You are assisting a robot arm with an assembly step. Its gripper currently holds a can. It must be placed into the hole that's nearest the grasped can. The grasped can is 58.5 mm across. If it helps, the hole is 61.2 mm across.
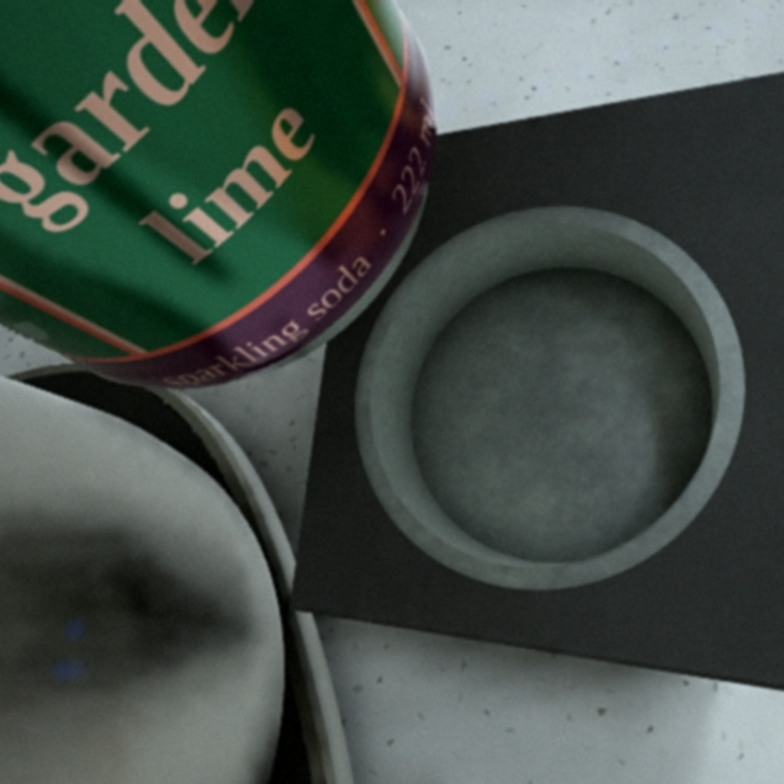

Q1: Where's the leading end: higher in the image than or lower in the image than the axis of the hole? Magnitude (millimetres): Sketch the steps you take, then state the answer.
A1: Leading end at x=260, y=211, hole at x=526, y=384
Gap along the axis ≈ 36.6 mm
Pushed straight in, it lands at x=383, y=309
Its miss has a component of 93.2 px toward the top of the picture
Scale that way ≈ 5.07 px/mm
Offset = 93.2 / 5.07 = 18.4 mm
Answer: 18.4 mm higher
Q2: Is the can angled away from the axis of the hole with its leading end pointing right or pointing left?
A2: left
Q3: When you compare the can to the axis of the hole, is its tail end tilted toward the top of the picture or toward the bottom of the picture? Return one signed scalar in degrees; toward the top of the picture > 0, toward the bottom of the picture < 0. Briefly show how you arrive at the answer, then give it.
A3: Leading end at x=260, y=211
30 mm back along its center line: x=55, y=12
If it were straight, that would be at x=41, y=36
The difference has a component of 22.4 px toward the top of the picture
At about 9.03 px/mm, that's 22.4 / 9.03 = 2.5 mm
Its tail end leans asin(2.5 / 30) = 5° that way, so its leading end points toward the bottom of the picture
Answer: 5
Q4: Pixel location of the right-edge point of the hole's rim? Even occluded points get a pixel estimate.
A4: x=718, y=365
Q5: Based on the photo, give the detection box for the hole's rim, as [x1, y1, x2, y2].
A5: [371, 224, 719, 566]
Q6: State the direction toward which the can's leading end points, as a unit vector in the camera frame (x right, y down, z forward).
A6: [0.31, 0.30, 0.90]
